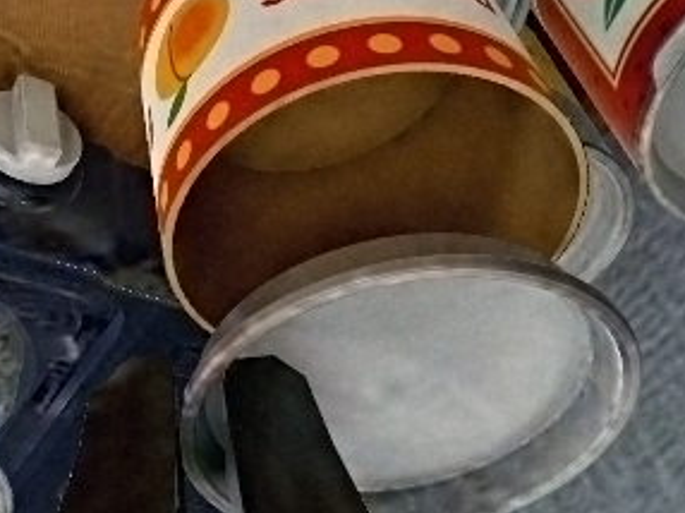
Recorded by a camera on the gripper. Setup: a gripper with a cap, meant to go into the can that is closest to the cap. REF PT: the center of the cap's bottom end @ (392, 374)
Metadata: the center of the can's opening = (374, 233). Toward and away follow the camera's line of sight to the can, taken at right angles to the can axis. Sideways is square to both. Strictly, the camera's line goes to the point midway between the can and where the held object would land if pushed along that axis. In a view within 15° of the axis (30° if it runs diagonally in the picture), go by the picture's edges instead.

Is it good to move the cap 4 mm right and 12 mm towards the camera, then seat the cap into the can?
Yes. It's already straight, so go ahead.
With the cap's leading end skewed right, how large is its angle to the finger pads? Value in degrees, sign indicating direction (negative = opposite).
-2
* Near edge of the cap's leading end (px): (346, 243)
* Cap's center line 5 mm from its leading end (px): (400, 401)
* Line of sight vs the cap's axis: 54 degrees
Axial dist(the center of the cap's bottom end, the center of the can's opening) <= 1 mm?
No
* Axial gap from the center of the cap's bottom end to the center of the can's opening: 17 mm
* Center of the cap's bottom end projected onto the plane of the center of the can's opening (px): (365, 289)
